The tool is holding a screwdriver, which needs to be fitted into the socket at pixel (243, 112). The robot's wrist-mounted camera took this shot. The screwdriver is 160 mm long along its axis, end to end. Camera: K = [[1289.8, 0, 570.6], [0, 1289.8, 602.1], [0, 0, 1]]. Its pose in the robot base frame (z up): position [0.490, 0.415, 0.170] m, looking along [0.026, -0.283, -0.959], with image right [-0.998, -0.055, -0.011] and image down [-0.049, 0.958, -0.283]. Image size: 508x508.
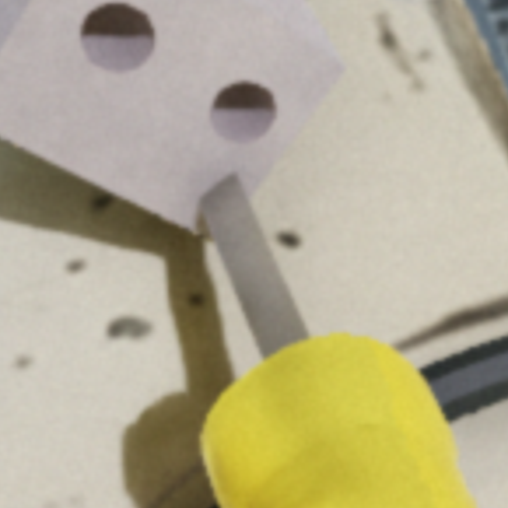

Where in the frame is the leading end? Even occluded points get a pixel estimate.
(217, 186)

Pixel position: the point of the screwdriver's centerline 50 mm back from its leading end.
(326, 442)

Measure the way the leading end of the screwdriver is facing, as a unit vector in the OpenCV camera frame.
[-0.39, -0.74, 0.55]

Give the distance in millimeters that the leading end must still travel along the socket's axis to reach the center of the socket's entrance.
0.3 mm

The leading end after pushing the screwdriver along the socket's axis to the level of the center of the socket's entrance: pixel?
(216, 185)

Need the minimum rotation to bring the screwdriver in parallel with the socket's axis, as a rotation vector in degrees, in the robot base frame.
[0, 0, 1]

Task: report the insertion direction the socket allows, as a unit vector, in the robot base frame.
[0.46, -0.84, -0.31]

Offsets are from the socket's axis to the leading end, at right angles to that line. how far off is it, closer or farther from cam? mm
farther, 7.9 mm

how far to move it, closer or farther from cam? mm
closer, 7.9 mm

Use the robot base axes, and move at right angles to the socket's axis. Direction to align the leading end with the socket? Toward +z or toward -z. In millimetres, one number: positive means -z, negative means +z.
-7.8
